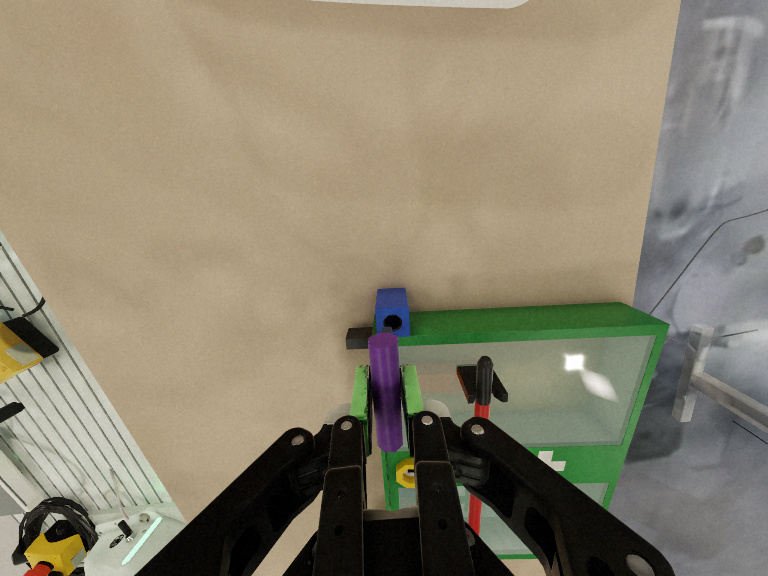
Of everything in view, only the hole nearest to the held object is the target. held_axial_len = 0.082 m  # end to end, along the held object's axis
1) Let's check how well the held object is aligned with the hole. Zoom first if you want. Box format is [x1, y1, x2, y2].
[330, 300, 430, 400]
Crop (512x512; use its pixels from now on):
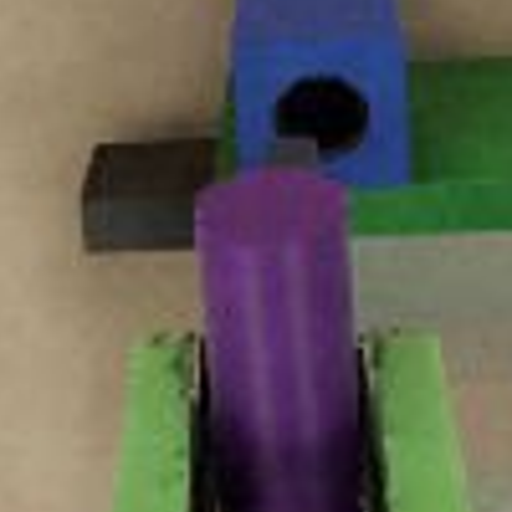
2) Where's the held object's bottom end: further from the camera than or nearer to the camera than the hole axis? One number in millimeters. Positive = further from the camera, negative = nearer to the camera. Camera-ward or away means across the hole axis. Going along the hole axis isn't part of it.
+2.5
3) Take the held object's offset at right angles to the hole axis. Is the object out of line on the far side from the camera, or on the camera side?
On the far side from the camera, 2.5 mm.
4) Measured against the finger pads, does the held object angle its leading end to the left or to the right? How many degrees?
Right, 2°
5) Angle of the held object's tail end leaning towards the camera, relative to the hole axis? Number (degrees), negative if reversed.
0
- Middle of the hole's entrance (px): (321,118)
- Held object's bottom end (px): (292,153)
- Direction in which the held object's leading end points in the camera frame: [0.01, -0.32, 0.95]
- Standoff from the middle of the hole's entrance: 7.4 mm
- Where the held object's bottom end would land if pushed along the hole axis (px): (292,132)
